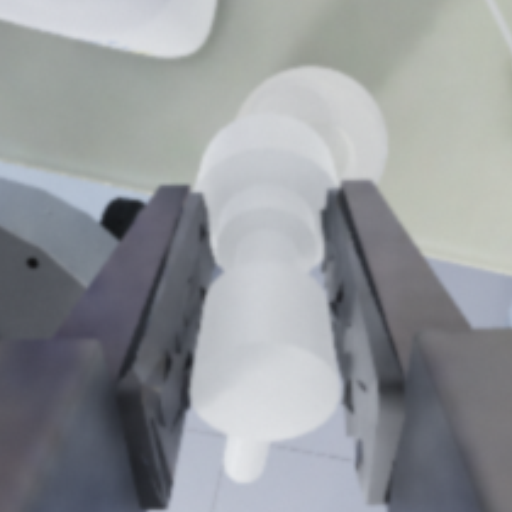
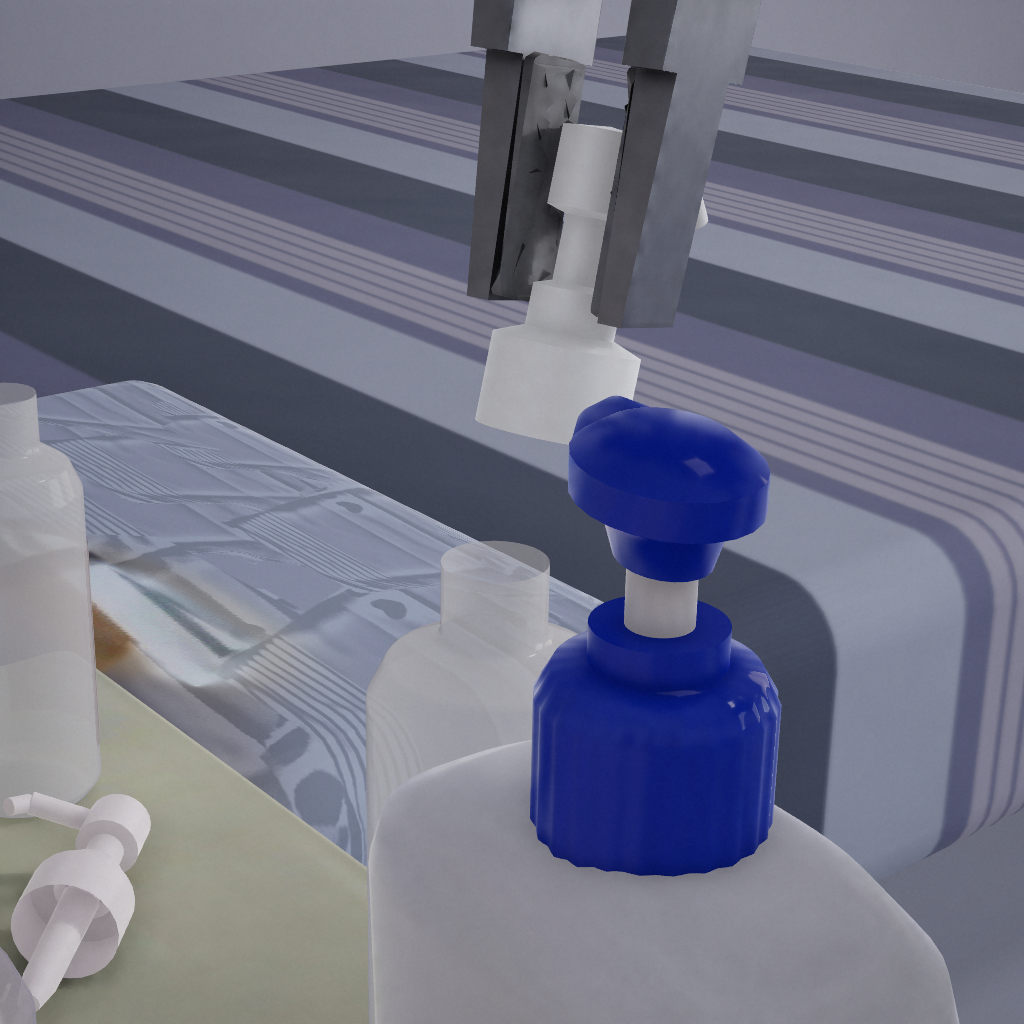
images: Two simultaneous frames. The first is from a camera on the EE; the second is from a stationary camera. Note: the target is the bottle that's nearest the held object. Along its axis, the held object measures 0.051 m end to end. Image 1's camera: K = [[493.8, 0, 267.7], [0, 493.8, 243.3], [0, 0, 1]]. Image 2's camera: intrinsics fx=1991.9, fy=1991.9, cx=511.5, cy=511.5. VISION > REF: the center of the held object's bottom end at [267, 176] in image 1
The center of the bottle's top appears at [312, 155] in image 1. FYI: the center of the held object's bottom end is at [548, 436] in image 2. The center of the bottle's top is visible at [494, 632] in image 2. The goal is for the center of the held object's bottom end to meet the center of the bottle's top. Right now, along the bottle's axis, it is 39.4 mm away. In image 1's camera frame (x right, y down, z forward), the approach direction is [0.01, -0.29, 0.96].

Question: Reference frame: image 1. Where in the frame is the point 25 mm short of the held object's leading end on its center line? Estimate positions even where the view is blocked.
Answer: [265, 258]

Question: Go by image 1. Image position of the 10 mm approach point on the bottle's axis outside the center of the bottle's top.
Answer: [315, 160]

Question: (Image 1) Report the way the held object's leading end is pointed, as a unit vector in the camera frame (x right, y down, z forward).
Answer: [0.01, -0.59, 0.81]

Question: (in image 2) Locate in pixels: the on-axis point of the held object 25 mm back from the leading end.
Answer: [582, 288]

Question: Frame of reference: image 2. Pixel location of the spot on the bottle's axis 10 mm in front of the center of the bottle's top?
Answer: [495, 579]

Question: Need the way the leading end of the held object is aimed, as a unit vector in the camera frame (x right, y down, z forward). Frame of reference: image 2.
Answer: [-0.22, 0.97, 0.11]

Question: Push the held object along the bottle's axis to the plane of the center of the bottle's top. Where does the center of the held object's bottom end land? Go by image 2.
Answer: [542, 651]

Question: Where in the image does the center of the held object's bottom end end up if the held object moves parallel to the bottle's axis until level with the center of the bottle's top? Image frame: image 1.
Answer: [269, 152]

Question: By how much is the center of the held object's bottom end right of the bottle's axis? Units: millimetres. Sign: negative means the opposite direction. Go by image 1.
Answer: -11.4

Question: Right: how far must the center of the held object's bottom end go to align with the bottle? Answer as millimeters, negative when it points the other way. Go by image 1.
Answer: +11.4

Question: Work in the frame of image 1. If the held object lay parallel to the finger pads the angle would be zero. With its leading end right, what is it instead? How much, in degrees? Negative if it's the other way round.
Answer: +1

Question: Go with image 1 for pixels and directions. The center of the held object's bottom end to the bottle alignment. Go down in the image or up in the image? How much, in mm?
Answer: 0.9 mm down

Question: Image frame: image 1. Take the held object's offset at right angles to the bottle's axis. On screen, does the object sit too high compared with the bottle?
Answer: Yes

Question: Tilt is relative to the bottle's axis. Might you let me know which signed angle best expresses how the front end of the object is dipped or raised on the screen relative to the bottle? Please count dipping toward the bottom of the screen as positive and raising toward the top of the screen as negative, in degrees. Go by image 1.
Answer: -19°

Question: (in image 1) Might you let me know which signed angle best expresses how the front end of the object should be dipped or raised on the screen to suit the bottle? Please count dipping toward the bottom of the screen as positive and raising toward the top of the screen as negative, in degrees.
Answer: +19°

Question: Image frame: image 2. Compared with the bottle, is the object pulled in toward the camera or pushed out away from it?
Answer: Pulled in

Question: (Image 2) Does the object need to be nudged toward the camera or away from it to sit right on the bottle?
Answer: Away from it

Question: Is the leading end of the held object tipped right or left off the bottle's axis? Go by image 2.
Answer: Left
